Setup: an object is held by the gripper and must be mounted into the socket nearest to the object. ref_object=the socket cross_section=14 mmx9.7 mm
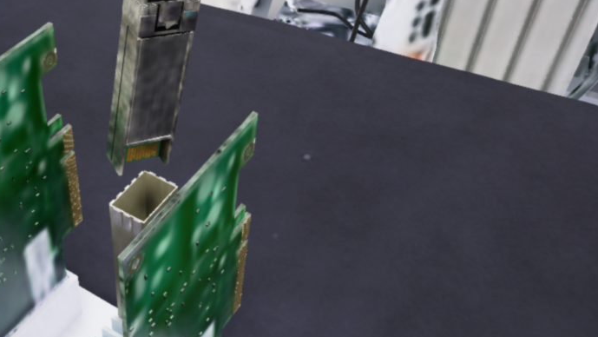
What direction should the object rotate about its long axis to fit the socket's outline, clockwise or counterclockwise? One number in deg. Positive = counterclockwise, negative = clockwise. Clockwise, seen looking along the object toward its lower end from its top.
30
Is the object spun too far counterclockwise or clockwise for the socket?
Clockwise
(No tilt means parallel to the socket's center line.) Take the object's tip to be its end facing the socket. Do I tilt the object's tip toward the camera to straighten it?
No.
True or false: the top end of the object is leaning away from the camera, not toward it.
True
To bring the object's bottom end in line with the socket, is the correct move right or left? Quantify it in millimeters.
1.5 mm right
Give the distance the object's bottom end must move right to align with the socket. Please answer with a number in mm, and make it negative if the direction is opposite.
1.5
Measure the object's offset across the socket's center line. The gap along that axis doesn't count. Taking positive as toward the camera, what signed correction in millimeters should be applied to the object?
+7.1 mm
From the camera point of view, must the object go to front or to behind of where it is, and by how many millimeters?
To front, 7.1 mm
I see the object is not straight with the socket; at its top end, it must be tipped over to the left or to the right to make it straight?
It must be tipped to the left.
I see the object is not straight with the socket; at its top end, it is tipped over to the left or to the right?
It is tipped to the right.
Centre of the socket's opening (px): (144, 195)
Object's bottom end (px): (137, 162)
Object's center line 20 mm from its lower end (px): (147, 97)
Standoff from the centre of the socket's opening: 4.8 mm
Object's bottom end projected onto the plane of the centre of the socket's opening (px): (137, 175)
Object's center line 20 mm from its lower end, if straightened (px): (134, 99)
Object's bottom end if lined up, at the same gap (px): (143, 182)
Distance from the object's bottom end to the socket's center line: 7.3 mm
